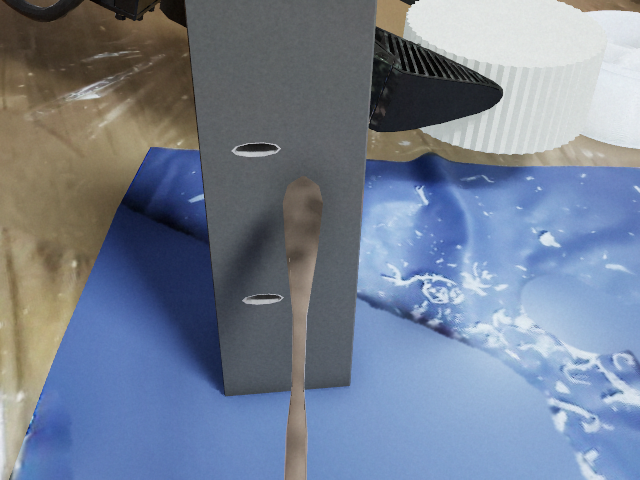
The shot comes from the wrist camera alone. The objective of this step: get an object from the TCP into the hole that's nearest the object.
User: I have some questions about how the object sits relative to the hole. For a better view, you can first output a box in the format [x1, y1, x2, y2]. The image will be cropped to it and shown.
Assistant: [190, 110, 390, 310]
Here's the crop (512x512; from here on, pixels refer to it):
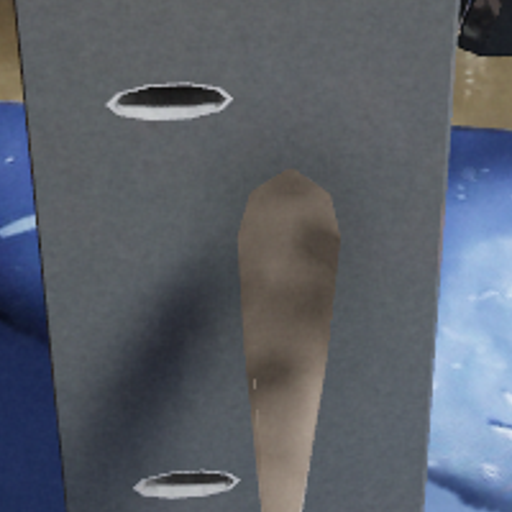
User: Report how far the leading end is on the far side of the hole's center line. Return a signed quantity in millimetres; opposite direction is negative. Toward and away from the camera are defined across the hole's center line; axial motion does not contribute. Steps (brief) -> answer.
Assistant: Leading end at (290, 171), hole at (169, 101)
Gap along the axis ≈ 10.6 mm
Pushed straight in, it lands at (279, 111)
Its miss has a component of 24.4 px to the far side
Scale that way ≈ 8.47 px/mm
Offset = 24.4 / 8.47 = 2.9 mm
Answer: 2.9
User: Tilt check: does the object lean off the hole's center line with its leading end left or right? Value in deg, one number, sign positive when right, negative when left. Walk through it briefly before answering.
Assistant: Leading end at (290, 171)
30 mm back along its center line: (285, 410)
If it were straight, that would be at (327, 375)
The difference has a component of 45.7 px left
At about 11.82 px/mm, that's 45.7 / 11.82 = 3.9 mm
Its tail end leans asin(3.9 / 30) = 7° that way, so its leading end points right
Answer: 7
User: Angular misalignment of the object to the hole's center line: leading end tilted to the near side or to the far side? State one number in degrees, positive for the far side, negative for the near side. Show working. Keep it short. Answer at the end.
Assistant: Leading end at (290, 171)
30 mm back along its center line: (285, 410)
If it were straight, that would be at (327, 375)
The difference has a component of 31.8 px to the far side
At about 8.79 px/mm, that's 31.8 / 8.79 = 3.6 mm
Its tail end leans asin(3.6 / 30) = 7° that way, so its leading end points to the near side
Answer: -7
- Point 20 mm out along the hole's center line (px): (181, 220)
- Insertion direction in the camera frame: [-0.12, -0.64, 0.76]
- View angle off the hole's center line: 33 degrees
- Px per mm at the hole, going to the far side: 8.6
